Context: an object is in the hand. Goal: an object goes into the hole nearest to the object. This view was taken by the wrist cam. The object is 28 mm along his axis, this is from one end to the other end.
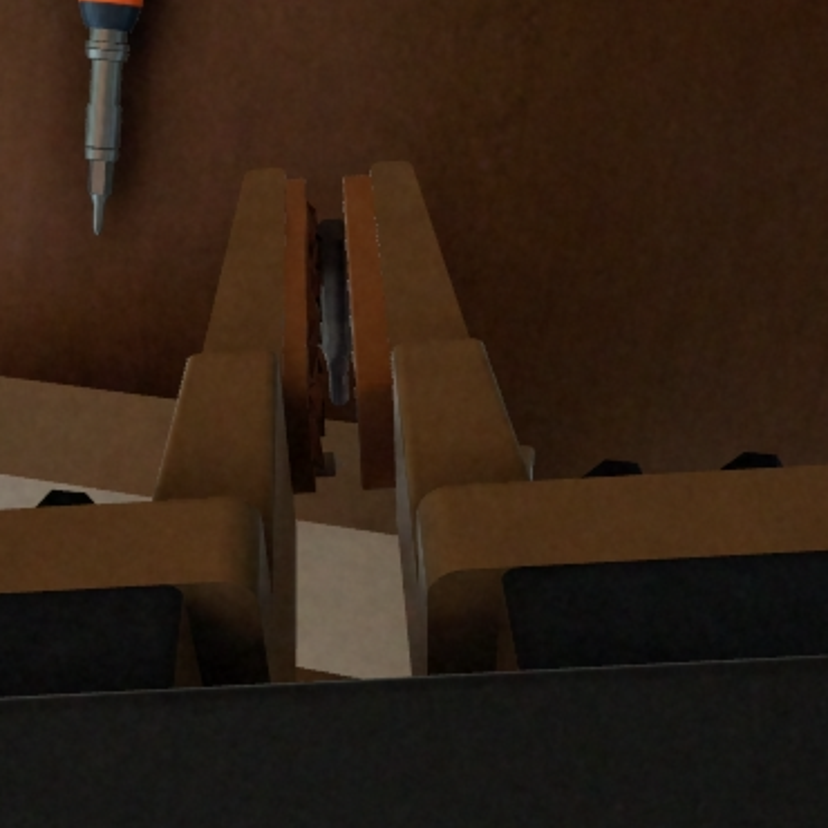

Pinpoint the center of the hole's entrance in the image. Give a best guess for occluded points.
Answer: x=324, y=464
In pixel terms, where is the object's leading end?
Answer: x=339, y=401
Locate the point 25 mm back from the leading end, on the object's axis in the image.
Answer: x=332, y=250
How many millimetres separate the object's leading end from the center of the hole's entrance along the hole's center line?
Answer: 21.1 mm
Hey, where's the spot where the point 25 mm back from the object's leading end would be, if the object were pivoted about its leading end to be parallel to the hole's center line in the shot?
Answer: x=327, y=233
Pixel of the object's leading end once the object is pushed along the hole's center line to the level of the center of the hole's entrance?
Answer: x=347, y=515
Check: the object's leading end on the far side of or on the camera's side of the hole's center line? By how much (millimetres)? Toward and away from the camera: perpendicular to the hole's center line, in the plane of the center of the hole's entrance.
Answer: Camera's side, 10.1 mm
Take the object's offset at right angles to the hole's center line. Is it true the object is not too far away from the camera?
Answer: Yes
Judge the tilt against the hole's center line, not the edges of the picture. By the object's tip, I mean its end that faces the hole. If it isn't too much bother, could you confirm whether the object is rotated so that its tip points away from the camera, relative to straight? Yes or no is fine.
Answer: Yes
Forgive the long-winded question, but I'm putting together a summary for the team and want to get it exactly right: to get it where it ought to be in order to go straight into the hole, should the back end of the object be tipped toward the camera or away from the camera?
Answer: Away
